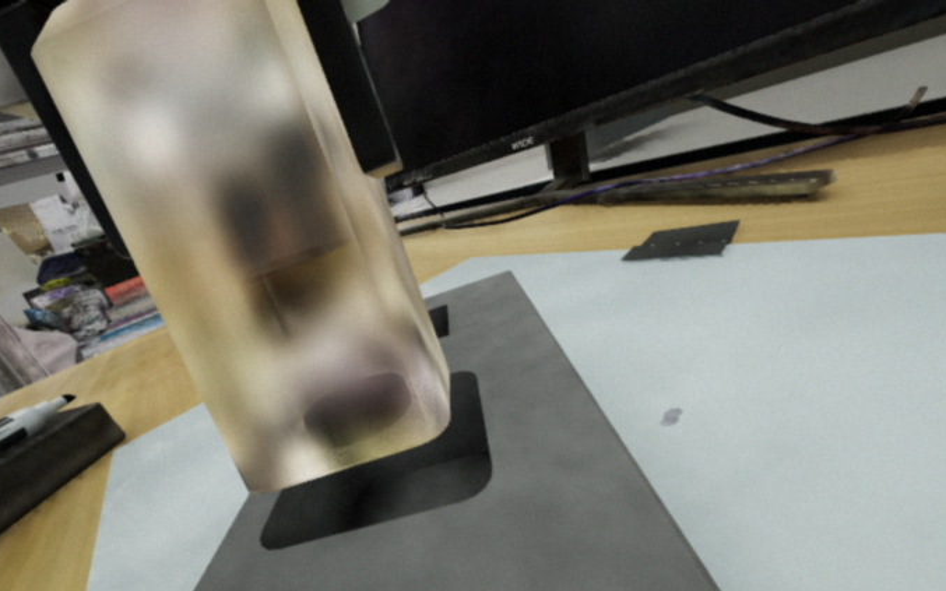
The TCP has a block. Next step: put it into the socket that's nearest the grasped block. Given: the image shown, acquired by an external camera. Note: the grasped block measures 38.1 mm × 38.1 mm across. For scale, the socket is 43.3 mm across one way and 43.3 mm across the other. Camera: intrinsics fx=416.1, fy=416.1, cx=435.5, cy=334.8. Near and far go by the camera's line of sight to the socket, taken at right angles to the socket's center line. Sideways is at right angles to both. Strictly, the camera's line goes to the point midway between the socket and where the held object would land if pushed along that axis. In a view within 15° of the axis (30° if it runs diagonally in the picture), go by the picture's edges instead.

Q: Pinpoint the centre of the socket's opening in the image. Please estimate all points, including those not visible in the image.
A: (384, 442)

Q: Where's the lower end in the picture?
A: (365, 423)

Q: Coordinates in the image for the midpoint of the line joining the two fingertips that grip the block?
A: (276, 214)

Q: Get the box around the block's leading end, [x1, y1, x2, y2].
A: [239, 368, 452, 505]

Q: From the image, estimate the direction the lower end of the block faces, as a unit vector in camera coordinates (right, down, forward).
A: [0.33, 0.92, 0.20]

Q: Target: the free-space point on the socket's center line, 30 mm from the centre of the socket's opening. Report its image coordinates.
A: (322, 315)

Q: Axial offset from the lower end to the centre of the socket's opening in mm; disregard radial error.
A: 4.8 mm

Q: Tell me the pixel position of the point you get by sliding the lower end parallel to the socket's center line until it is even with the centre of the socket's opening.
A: (374, 441)

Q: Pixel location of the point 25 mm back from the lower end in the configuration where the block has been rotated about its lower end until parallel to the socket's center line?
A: (313, 317)

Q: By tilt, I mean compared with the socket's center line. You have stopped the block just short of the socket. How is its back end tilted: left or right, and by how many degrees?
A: Right, 3°

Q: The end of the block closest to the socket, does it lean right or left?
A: It leans left.

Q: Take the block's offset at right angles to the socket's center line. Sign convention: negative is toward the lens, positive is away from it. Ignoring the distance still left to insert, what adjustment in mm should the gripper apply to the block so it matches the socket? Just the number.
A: -2.4

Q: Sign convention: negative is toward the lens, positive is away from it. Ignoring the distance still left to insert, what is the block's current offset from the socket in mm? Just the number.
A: 2.4

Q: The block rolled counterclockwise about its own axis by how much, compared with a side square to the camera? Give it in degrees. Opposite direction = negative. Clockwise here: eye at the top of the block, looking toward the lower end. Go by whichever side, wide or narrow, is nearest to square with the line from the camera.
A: -19

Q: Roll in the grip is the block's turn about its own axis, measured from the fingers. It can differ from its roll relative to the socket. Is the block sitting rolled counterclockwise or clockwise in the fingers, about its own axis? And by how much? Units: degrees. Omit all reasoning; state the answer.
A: Clockwise, 1 degree

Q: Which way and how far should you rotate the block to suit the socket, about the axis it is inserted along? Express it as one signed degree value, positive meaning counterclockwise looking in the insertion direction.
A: -3°

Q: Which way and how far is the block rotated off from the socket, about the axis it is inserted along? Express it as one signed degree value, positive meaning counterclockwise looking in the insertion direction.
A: +3°

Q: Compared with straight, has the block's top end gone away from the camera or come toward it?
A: Away

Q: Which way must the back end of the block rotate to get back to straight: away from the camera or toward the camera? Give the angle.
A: Toward the camera, 9°
